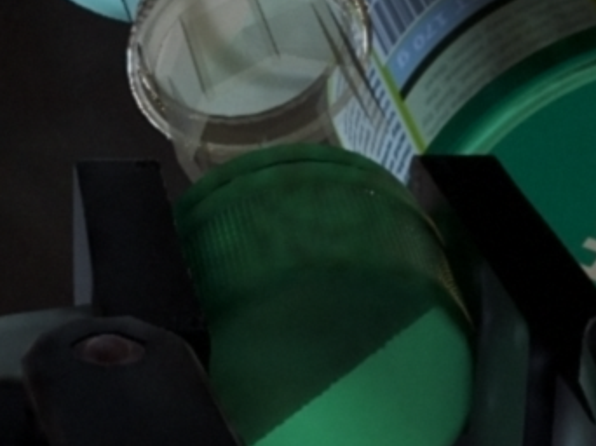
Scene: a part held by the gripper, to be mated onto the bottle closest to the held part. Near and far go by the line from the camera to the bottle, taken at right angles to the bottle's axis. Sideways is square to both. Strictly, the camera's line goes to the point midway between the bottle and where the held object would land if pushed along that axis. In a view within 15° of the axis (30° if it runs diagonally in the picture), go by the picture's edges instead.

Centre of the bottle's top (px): (283, 143)
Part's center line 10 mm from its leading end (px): (309, 328)
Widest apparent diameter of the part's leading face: 283 px
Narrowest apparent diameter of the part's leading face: 235 px
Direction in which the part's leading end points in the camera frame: [-0.03, -0.45, 0.89]

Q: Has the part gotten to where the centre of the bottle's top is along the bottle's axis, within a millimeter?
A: No
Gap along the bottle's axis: 21 mm
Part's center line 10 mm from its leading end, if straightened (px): (314, 337)
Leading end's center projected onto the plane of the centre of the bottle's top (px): (247, 137)
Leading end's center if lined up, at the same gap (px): (330, 271)

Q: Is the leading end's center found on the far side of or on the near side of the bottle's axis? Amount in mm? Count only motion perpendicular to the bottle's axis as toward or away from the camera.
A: 2 mm to the near side

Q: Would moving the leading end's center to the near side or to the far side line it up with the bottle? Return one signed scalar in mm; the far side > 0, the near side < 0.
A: 2

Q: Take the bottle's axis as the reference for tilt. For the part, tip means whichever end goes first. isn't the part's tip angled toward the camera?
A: no

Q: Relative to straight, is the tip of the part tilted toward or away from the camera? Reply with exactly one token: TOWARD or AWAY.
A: AWAY
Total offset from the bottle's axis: 4 mm
